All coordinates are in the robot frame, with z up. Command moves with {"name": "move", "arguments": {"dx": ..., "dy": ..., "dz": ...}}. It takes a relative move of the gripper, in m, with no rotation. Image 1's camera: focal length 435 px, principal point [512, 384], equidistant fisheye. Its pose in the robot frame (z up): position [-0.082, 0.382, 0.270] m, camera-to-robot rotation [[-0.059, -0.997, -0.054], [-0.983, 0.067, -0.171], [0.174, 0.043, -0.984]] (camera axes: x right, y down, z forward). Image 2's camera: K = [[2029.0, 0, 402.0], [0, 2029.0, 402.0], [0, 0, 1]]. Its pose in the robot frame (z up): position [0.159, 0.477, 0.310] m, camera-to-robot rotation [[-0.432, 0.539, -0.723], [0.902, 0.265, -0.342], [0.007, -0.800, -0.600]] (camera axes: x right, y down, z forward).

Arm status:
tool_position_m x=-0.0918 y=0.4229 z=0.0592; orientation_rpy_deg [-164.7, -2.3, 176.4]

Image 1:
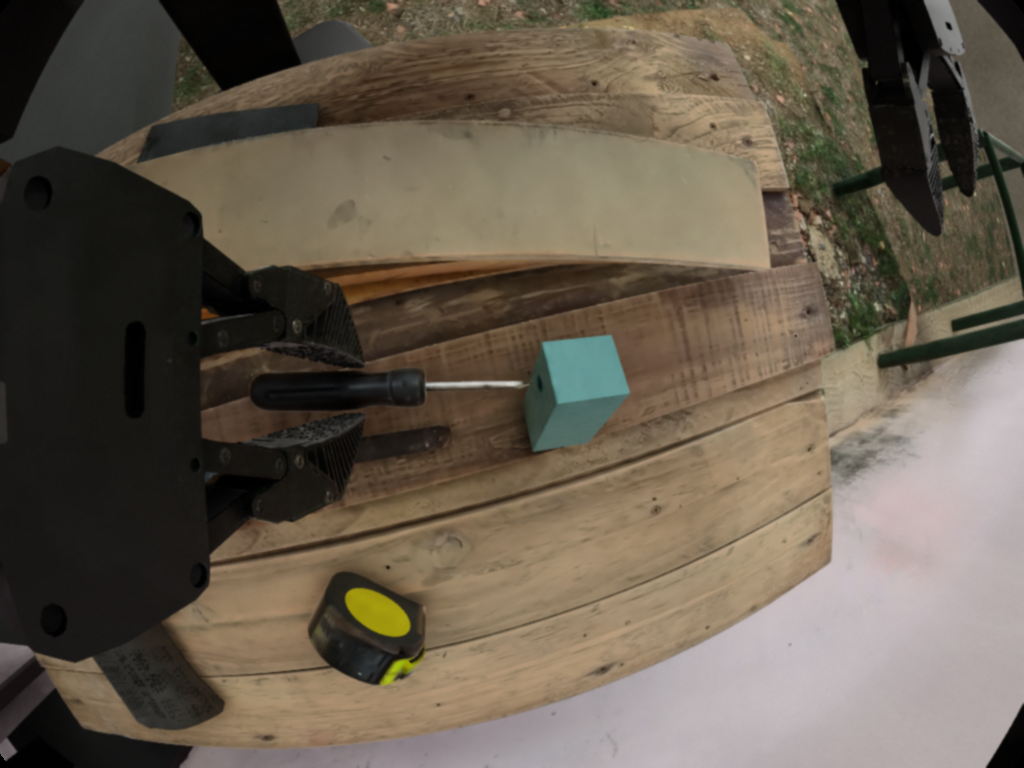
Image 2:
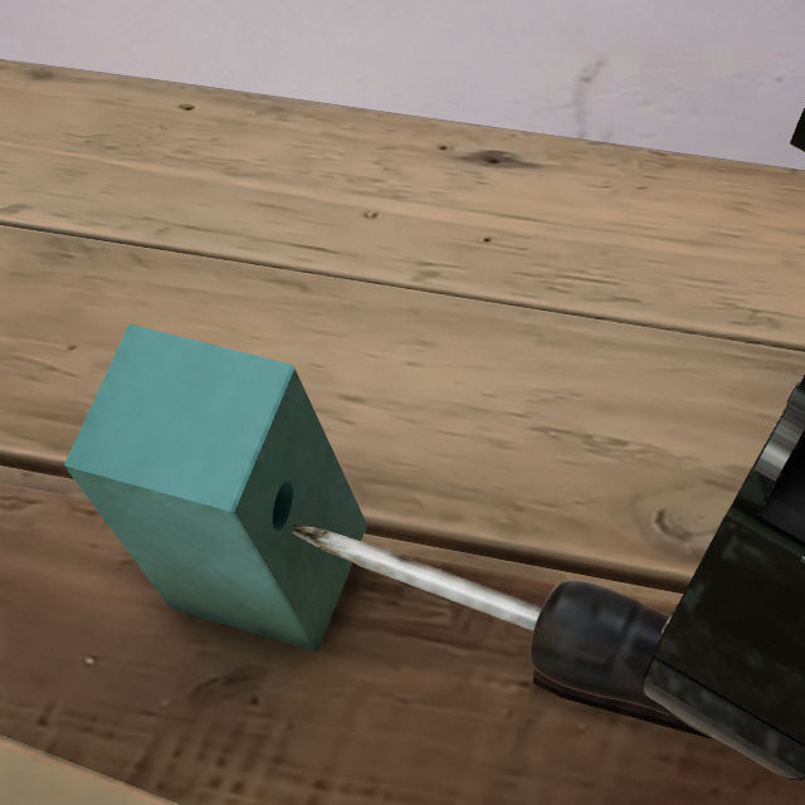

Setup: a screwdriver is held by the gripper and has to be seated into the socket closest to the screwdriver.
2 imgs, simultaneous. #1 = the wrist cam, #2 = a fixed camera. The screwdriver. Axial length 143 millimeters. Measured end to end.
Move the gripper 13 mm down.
{"name": "move", "arguments": {"dx": 0.0000, "dy": 0.0000, "dz": -0.0130}}
